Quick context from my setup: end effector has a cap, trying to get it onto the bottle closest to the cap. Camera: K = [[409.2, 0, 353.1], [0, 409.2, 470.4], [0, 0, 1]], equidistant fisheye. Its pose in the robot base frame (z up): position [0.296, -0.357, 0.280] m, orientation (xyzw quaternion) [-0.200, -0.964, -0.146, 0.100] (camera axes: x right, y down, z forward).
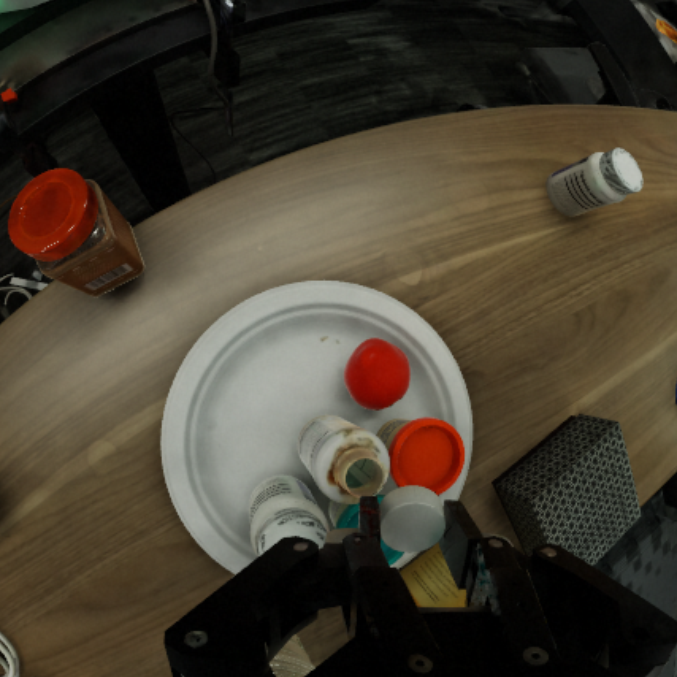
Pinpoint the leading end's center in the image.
(410, 511)
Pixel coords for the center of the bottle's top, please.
(364, 477)
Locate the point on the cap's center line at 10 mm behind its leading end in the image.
(412, 527)
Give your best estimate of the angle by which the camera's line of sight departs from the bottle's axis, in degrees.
22.2
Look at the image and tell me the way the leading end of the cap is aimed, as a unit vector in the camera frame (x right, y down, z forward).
[0.02, -0.54, 0.84]
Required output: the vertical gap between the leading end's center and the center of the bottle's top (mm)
37.1
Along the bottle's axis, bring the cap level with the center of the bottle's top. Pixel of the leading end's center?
(381, 486)
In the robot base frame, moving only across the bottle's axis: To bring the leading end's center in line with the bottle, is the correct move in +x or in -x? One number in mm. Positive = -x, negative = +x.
-6.4
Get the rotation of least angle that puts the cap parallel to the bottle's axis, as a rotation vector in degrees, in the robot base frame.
[12, -21, 0]
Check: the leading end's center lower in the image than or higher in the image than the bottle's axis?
Lower
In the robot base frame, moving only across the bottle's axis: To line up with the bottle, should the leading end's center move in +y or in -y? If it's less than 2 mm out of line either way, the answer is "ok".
-y
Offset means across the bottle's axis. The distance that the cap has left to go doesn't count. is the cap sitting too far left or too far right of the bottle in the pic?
too far right
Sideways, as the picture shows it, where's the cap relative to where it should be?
Too far right
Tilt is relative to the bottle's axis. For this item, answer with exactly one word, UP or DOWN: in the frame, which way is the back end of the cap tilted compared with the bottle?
DOWN
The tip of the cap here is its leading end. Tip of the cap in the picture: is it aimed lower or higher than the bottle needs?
higher
